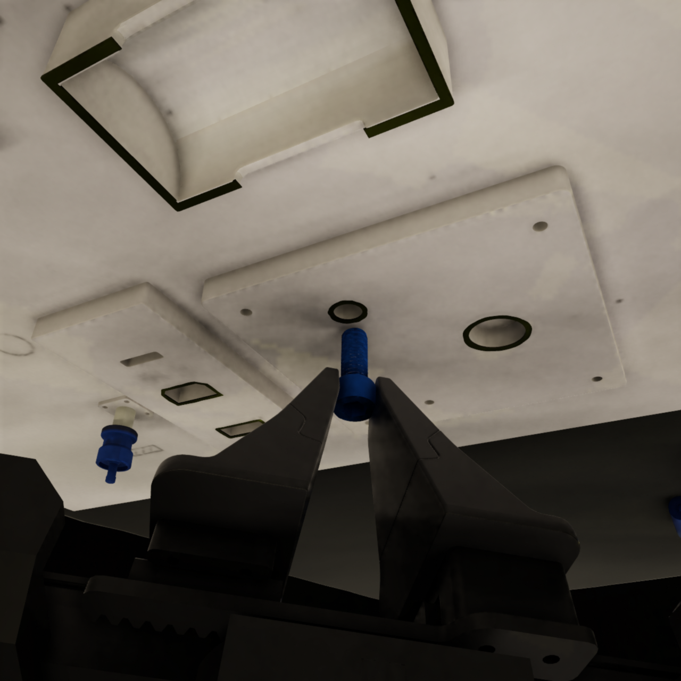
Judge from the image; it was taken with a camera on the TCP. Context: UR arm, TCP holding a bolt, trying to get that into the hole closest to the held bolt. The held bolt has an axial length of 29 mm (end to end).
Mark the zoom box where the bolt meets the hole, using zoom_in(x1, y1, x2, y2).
zoom_in(280, 260, 450, 430)
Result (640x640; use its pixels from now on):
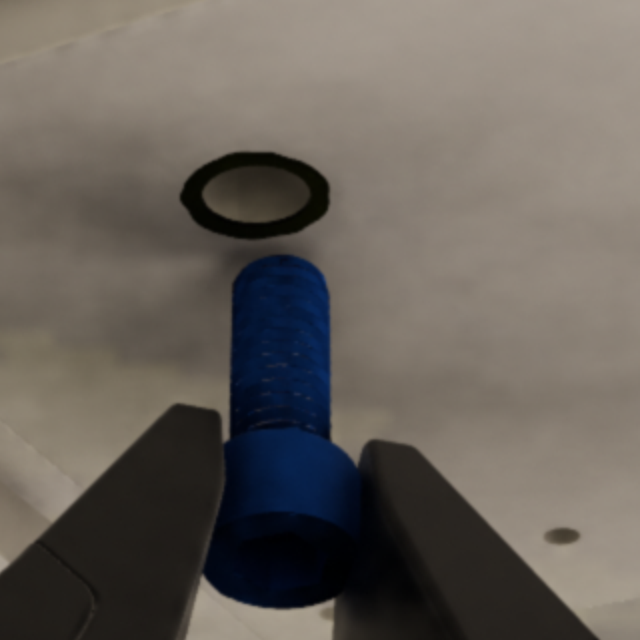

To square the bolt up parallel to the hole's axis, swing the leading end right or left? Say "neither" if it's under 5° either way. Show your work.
Leading end at x=280, y=288
20 mm back along its center line: x=280, y=473
If it were straight, that would be at x=277, y=499
The difference has a component of 1.9 px right
At about 12.57 px/mm, that's 1.9 / 12.57 = 0.2 mm
Its back end leans asin(0.2 / 20) = 1° that way, so its leading end points left
So: neither

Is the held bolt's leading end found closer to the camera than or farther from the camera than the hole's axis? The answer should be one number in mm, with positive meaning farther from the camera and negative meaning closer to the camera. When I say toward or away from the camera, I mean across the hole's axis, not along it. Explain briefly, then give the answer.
Leading end at x=280, y=288, hole at x=256, y=196
Gap along the axis ≈ 3.5 mm
Pushed straight in, it lands at x=281, y=253
Its miss has a component of 56.1 px farther from the camera
Scale that way ≈ 6.66 px/mm
Offset = 56.1 / 6.66 = 8.4 mm
So: 8.4

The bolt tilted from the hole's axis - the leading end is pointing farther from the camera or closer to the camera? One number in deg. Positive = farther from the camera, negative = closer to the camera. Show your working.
Leading end at x=280, y=288
20 mm back along its center line: x=280, y=473
If it were straight, that would be at x=277, y=499
The difference has a component of 22.0 px closer to the camera
At about 5.88 px/mm, that's 22.0 / 5.88 = 3.7 mm
Its back end leans asin(3.7 / 20) = 11° that way, so its leading end points farther from the camera
So: 11

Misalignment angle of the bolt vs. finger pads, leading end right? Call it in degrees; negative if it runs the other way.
-4
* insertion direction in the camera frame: [0.02, -0.85, 0.53]
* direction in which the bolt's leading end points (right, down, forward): [0.02, -0.73, 0.68]
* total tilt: 11°
